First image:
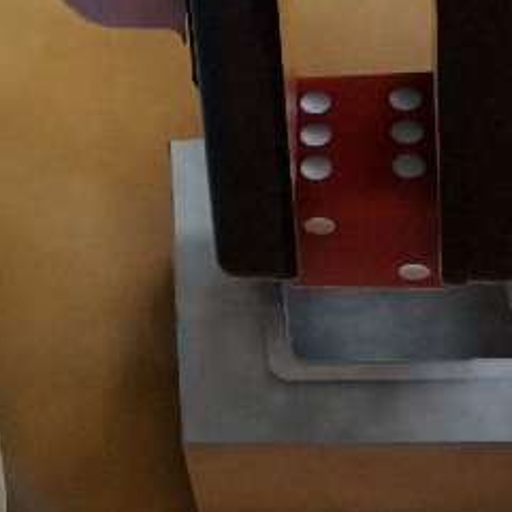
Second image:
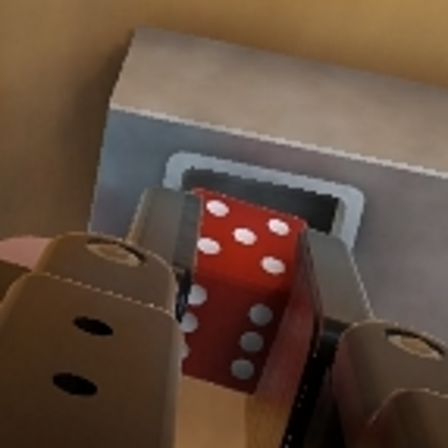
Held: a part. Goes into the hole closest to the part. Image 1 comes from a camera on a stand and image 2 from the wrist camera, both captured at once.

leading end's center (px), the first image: (368, 227)

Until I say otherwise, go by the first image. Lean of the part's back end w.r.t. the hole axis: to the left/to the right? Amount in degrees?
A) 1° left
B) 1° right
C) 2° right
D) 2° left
D

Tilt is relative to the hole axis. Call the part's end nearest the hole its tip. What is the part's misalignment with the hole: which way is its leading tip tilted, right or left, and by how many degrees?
Right, 2 degrees

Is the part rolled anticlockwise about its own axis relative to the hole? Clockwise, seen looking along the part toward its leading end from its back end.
no

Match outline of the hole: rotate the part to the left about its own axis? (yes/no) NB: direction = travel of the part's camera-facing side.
no
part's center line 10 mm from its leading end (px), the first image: (363, 167)
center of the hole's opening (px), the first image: (394, 262)
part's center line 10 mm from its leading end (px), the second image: (224, 301)
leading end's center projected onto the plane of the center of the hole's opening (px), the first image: (368, 244)
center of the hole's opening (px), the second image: (250, 250)
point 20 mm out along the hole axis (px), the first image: (395, 151)

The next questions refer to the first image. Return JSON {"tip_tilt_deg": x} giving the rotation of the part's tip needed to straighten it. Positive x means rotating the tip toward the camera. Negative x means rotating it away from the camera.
{"tip_tilt_deg": -3}

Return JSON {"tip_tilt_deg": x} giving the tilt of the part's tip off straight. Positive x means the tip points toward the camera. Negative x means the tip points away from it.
{"tip_tilt_deg": 3}
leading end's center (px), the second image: (234, 250)

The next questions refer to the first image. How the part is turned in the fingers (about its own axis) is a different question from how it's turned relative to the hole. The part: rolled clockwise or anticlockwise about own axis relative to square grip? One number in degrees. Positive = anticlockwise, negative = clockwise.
1
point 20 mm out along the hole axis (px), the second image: (235, 366)
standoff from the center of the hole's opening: 3.5 mm

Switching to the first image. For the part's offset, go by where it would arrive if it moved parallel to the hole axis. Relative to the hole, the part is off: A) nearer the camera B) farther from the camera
B

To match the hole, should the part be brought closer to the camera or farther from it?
Closer
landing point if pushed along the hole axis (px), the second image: (237, 233)
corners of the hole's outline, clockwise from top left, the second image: (182, 164), (349, 199), (315, 332), (155, 299)
